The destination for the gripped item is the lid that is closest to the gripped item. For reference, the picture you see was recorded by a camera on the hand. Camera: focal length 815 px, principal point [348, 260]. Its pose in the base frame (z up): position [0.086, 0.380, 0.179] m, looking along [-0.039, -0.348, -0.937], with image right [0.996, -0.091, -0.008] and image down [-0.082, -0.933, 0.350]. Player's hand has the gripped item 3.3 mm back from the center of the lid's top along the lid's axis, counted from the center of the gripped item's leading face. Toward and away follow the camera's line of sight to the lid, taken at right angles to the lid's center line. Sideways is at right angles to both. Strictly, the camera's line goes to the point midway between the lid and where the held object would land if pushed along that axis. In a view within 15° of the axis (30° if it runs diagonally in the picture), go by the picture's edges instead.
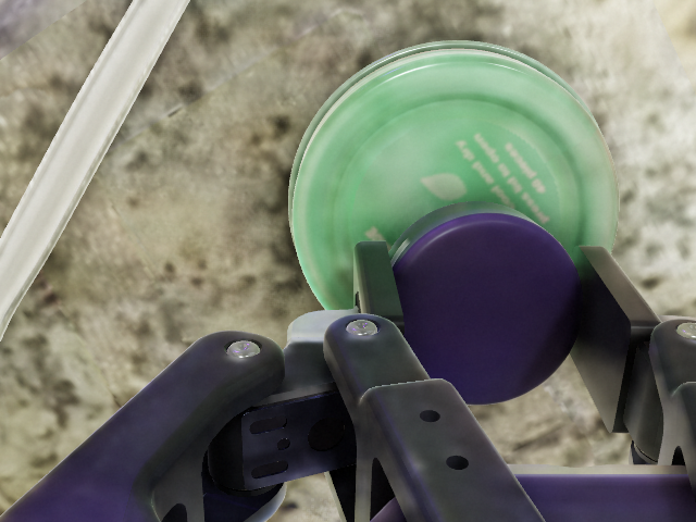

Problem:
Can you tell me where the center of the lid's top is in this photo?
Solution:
[455, 223]
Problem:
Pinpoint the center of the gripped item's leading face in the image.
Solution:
[470, 292]
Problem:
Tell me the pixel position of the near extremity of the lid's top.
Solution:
[400, 67]
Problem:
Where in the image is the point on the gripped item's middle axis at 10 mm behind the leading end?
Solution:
[480, 307]
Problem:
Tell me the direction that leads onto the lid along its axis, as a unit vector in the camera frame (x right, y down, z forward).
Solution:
[0.01, -0.35, 0.94]
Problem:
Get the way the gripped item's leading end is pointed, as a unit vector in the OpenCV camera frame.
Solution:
[-0.06, -0.26, 0.96]
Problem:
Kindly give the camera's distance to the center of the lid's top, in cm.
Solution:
17.4 cm
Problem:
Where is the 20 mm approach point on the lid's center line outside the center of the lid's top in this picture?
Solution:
[468, 256]
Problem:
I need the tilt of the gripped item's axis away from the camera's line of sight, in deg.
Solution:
21.1
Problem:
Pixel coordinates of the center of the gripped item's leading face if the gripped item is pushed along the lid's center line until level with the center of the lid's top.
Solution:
[468, 286]
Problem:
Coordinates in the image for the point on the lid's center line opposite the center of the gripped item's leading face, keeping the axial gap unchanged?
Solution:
[457, 228]
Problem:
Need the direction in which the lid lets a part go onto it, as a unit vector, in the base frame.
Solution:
[0.00, 0.00, -1.00]
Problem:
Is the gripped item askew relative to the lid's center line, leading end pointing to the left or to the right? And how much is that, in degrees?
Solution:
5.7° left
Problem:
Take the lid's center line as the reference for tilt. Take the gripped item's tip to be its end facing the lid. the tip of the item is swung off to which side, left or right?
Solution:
left
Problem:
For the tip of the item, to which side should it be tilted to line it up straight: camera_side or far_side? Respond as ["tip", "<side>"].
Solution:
["tip", "camera_side"]
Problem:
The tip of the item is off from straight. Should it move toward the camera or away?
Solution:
toward
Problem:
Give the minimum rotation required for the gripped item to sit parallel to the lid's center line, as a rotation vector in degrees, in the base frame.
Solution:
[5, -5, 0]
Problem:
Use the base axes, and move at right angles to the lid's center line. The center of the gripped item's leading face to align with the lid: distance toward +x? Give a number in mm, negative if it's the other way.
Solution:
-2.0
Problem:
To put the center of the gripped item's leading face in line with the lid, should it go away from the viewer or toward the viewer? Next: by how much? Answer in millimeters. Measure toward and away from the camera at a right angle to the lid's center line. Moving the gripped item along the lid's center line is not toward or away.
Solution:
14.7 mm toward
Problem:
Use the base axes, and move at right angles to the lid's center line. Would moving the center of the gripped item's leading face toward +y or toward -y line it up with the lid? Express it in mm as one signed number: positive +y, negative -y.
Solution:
+14.7
